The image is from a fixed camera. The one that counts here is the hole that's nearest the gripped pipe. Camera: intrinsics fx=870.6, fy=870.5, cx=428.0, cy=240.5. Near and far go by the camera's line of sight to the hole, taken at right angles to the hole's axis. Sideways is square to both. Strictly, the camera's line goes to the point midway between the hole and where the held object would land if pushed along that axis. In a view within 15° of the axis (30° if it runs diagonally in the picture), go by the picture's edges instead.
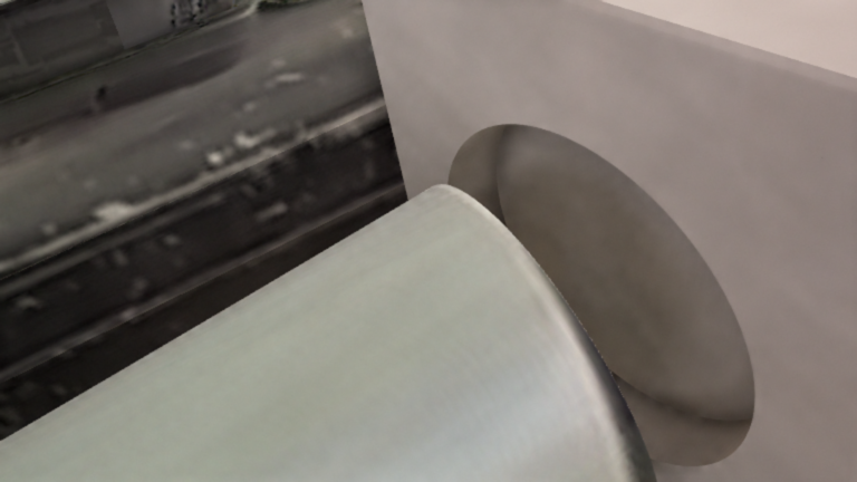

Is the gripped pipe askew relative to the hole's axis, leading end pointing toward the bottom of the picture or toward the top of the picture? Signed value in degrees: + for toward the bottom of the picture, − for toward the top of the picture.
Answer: 6

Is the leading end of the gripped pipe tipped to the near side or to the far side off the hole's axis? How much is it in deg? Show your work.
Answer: If it were straight, the gripped pipe would be seen about 65° from end-on
It's seen about 75° from end-on
Its rear end leans 75 - 65 = 10° to the far side, so its leading end points to the near side
Final answer: Near side, 10°

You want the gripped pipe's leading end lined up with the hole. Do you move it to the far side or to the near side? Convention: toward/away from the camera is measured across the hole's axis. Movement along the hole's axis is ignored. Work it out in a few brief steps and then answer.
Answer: Leading end at x=532, y=354, hole at x=579, y=302
Gap along the axis ≈ 11.5 mm
Pushed straight in, it lands at x=574, y=321
Its miss has a component of 16.0 px to the far side
Scale that way ≈ 2.56 px/mm
Offset = 16.0 / 2.56 = 6.2 mm
Final answer: Near side

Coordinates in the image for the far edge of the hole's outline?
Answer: x=516, y=355

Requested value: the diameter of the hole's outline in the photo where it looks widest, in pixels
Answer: 410 px

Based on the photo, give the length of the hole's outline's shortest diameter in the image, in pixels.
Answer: 206 px

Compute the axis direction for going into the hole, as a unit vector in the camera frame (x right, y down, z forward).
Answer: [0.75, -0.52, 0.41]

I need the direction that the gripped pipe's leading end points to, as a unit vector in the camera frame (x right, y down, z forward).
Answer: [0.83, -0.50, 0.22]

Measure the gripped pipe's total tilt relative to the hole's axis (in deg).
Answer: 12°
